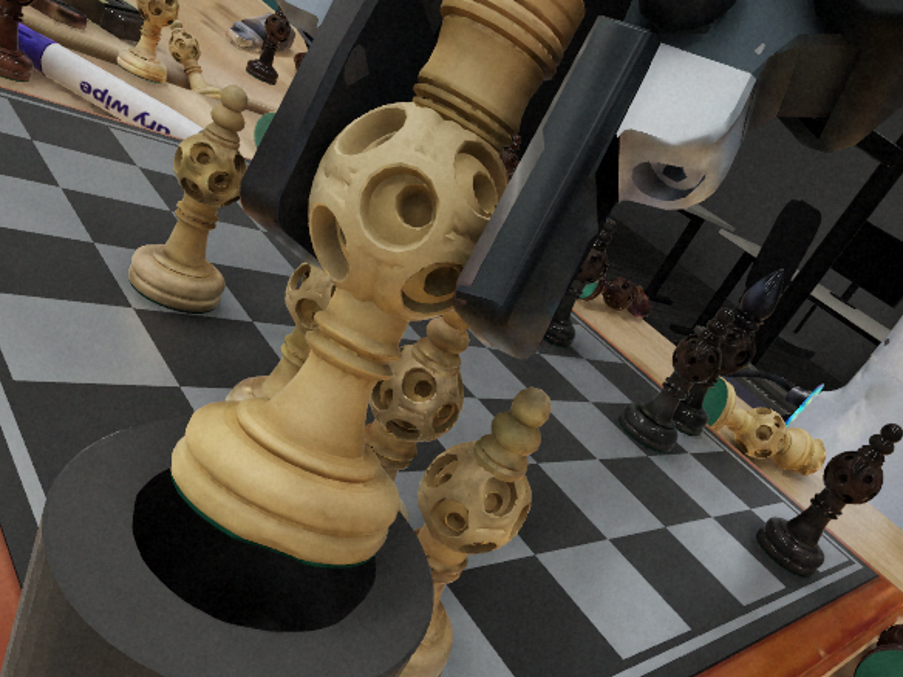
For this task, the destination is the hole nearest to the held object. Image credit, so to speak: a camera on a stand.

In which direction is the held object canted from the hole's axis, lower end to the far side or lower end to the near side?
Near side
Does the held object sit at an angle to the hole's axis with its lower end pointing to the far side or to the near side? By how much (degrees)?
Near side, 14 degrees
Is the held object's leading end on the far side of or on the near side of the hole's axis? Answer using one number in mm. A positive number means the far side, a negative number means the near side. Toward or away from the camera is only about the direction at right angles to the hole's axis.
0
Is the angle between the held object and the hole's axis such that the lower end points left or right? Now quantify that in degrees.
Left, 1 degree
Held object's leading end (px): [279, 506]
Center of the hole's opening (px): [262, 535]
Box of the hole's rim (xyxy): [132, 456, 375, 631]
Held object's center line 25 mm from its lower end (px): [353, 350]
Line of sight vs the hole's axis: 50 degrees
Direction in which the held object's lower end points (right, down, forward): [-0.46, 0.86, 0.22]
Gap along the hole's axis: 6 mm
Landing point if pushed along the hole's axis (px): [265, 537]
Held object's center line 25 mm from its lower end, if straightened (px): [345, 362]
